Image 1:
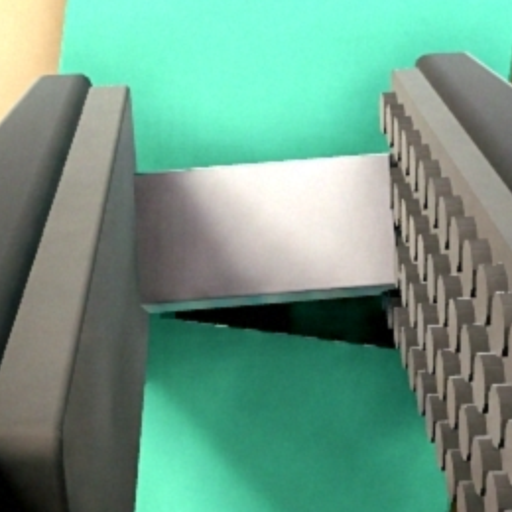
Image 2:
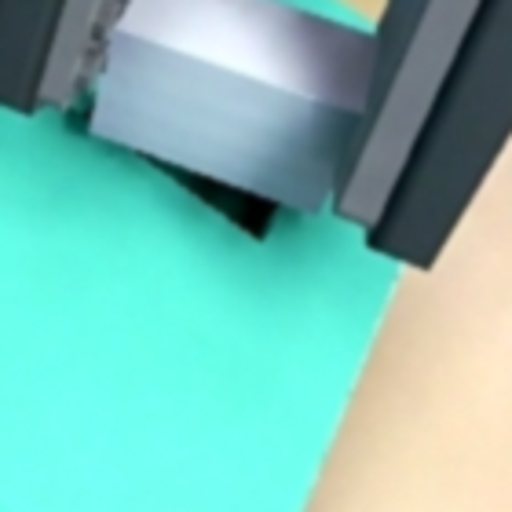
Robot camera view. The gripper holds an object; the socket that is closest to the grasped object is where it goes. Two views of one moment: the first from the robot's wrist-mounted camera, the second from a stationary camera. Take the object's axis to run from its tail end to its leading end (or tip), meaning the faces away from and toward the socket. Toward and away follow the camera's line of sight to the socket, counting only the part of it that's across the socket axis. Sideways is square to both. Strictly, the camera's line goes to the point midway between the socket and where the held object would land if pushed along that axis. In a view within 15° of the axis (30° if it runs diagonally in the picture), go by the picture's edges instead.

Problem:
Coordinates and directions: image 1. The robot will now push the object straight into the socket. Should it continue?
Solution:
No. Tilt the object's tail end 8.8° to the left, pivoting on its leading end. Turn it 12.2° clockwise, as seen from its tail end. Shift the object 0.002 m to the right and 0.002 m toward the bottom of the picture. Then guide it straight in.
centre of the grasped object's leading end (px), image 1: [259, 244]
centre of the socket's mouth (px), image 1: [284, 272]
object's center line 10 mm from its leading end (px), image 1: [263, 231]
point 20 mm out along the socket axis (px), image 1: [255, 260]
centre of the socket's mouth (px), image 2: [190, 137]
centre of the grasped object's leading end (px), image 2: [216, 133]
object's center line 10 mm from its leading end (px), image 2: [247, 49]
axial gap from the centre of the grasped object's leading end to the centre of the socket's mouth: 0.004 m
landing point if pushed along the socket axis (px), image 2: [198, 162]
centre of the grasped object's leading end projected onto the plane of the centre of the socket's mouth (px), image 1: [265, 247]
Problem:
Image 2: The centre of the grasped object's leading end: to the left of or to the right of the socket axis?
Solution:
right
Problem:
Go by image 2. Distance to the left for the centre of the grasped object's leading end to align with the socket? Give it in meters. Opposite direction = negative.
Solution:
0.002
